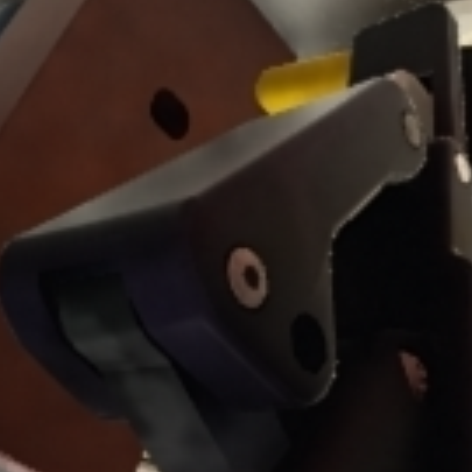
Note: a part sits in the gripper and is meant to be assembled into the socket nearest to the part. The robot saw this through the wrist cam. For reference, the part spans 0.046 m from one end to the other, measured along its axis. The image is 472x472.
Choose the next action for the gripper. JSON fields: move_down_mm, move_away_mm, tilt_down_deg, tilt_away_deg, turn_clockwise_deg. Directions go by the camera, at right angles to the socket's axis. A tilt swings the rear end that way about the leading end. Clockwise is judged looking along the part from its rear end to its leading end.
{"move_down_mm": 0.3, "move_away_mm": -4.5, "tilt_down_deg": 1, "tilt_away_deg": -2, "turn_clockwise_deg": 0}

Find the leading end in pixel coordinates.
(266, 97)

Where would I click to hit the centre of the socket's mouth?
(170, 114)

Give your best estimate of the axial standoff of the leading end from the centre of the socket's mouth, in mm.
27

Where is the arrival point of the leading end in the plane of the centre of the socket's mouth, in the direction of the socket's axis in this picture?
(183, 111)

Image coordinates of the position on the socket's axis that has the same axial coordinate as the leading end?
(254, 100)
